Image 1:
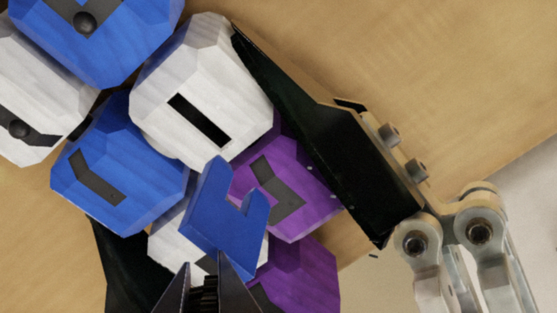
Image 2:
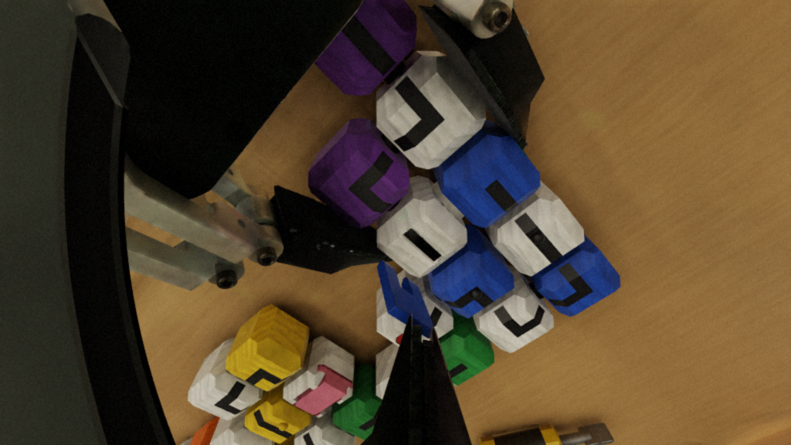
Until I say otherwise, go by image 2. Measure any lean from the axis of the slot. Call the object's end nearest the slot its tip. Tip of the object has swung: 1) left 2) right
1

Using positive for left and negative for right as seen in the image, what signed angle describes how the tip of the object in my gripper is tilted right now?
8.0°

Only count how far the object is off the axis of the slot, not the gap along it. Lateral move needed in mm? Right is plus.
10.1 mm

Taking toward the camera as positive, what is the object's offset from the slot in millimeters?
3.9 mm

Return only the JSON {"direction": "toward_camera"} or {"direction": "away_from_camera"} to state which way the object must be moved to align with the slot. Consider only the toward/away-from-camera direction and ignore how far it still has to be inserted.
{"direction": "away_from_camera"}
